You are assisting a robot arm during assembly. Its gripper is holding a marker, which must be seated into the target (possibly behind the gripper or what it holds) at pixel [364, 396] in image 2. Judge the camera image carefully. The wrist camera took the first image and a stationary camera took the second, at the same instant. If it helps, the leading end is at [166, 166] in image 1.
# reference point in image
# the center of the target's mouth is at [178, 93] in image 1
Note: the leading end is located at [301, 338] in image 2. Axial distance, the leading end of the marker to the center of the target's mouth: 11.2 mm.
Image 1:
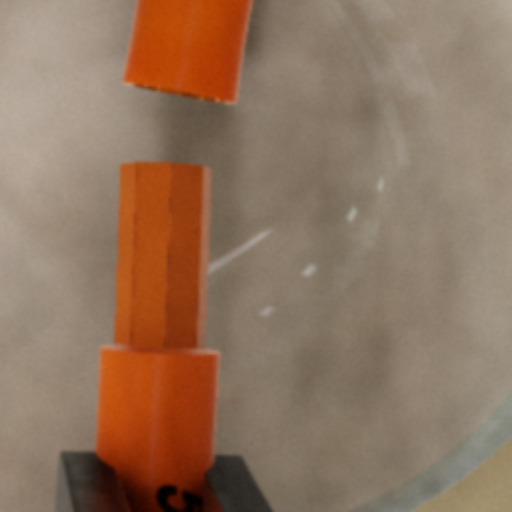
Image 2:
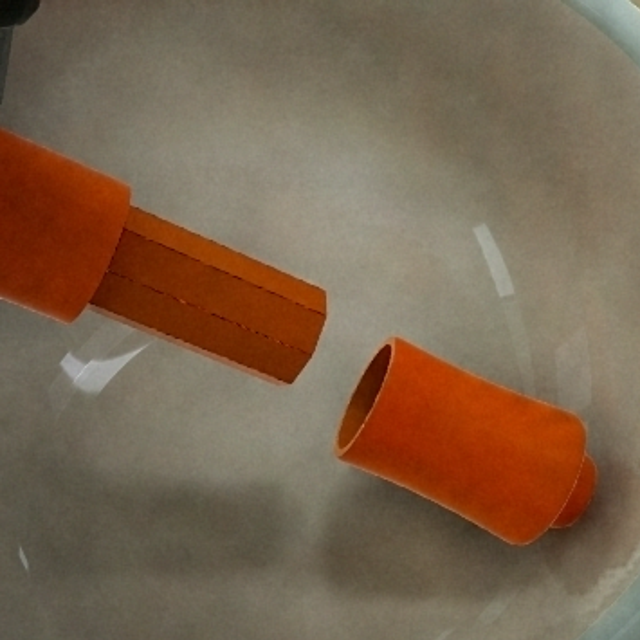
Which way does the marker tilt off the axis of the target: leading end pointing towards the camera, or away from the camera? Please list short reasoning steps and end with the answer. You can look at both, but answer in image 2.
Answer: If it were straight, the marker would be seen about 82° from end-on
It's seen about 71° from end-on
Its rear end leans 82 - 71 = 11° towards the camera, so its leading end points away from the camera
So: Away
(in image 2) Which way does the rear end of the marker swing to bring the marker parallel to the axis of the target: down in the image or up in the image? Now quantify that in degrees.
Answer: 2° up
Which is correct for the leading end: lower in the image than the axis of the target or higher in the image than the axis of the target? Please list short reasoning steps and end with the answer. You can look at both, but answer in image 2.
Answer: Leading end at [301, 338], target at [364, 396]
Gap along the axis ≈ 11.2 mm
Pushed straight in, it lands at [381, 375]
Its miss has a component of 26.0 px up in the image
Scale that way ≈ 7.83 px/mm
Offset = 26.0 / 7.83 = 3.3 mm
So: Higher
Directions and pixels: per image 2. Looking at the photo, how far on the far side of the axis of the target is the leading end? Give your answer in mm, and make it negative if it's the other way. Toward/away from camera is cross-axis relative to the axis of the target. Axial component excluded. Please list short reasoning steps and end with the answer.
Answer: Image 2: leading end at [301, 338], target at [364, 396]
Image 1: leading end at [166, 166], target at [178, 93]
Let g be the gap along the axis, d the offset away from image 2's camera, and s the offset downward in image 2
s ≈ -3.3 mm
In image 2 it looks 10.2 mm out along the axis: 0.98 g + 0.19 d = 10.2
In image 1 it looks 0.0 mm across the axis (right is positive): -0.63 d + 0.77 s = 0.0
Solving: g = 11.2 mm, d = -4.0 mm
So: -4.0
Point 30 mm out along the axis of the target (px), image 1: [144, 285]
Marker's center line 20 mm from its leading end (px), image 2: [152, 275]
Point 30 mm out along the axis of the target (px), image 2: [147, 296]
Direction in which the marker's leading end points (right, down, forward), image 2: [0.80, 0.37, 0.46]
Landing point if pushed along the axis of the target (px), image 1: [179, 91]
